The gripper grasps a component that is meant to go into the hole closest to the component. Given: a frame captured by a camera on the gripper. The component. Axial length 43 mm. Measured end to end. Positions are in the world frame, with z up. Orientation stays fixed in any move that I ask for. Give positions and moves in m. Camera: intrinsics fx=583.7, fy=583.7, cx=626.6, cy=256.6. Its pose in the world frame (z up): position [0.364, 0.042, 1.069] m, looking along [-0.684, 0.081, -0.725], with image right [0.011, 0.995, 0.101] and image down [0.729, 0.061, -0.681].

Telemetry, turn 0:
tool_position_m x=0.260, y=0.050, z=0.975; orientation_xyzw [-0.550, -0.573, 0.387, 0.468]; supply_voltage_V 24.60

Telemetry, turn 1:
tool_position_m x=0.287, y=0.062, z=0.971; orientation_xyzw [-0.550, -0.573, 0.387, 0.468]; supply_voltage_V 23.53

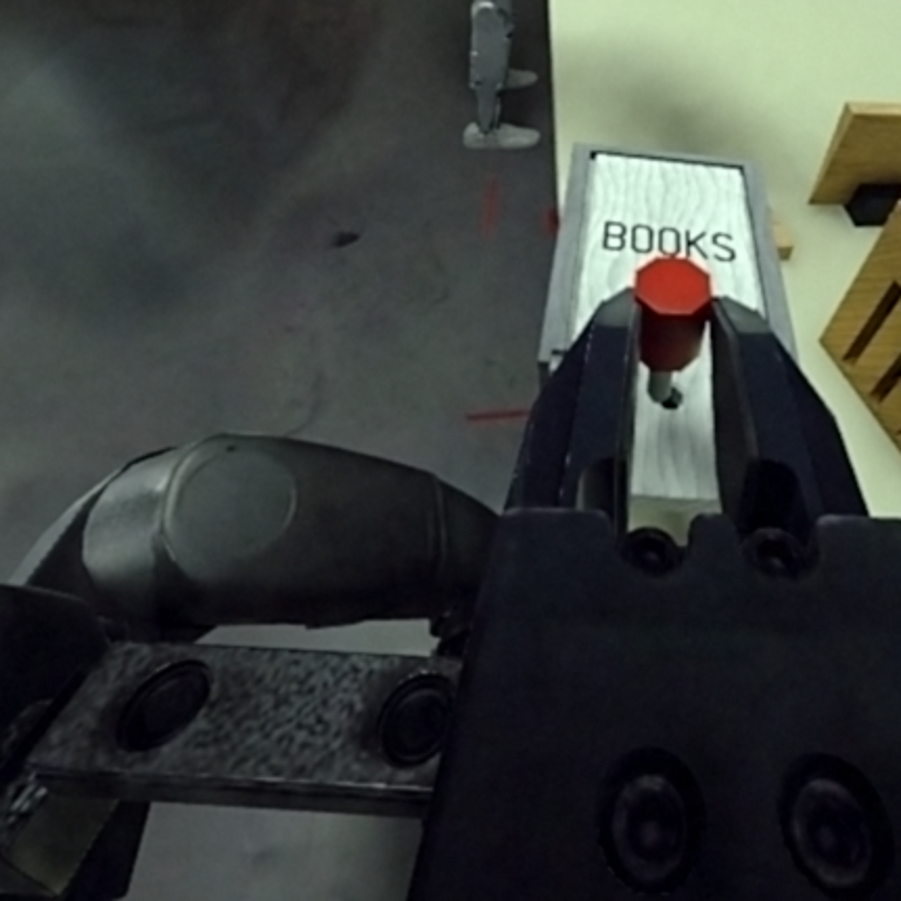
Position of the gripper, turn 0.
x=0.260, y=0.050, z=0.975
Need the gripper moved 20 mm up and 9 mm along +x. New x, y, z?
x=0.296, y=0.062, z=0.991
